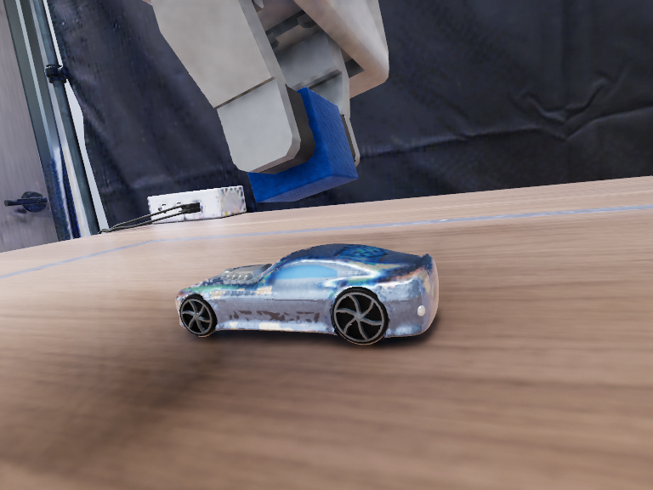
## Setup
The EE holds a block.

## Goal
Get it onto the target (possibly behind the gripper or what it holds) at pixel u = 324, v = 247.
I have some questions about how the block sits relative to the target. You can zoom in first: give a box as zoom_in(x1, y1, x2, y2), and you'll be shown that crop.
zoom_in(240, 140, 400, 300)
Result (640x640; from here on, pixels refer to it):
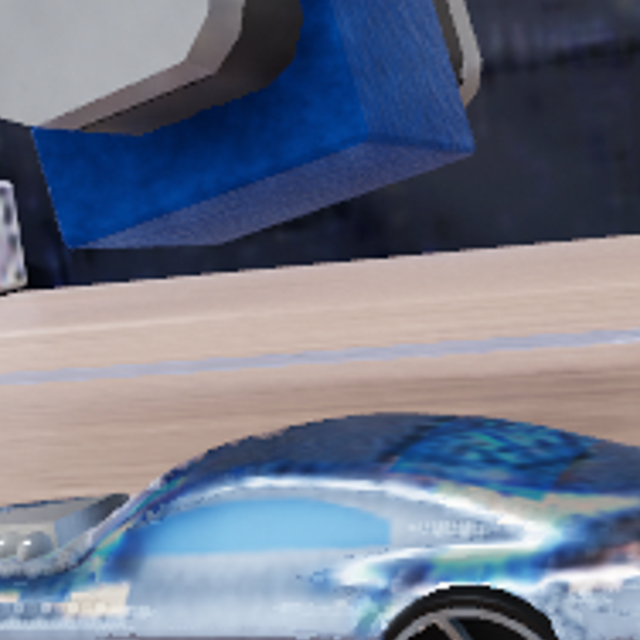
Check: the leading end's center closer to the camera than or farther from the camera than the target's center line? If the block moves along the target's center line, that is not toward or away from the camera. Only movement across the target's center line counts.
farther
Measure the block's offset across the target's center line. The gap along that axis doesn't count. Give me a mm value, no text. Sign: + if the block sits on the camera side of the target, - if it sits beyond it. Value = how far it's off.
-16.3
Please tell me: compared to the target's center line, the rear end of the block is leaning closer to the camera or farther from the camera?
farther
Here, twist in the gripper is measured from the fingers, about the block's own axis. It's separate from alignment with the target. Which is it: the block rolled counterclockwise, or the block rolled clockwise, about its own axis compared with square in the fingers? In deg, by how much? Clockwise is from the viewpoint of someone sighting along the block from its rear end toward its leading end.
counterclockwise, 1 degree
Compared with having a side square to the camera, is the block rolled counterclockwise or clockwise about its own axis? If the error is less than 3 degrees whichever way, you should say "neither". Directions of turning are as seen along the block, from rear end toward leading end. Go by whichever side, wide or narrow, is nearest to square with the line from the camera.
clockwise
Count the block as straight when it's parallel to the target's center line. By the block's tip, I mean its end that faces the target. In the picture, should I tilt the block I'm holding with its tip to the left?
Yes
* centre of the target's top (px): [340, 428]
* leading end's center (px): [282, 200]
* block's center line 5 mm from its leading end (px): [264, 137]
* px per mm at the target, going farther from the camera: 2.4
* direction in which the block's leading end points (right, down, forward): [0.28, 0.96, 0.01]
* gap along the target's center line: 15.4 mm
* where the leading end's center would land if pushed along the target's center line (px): [306, 397]
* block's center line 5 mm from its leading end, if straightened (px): [274, 134]
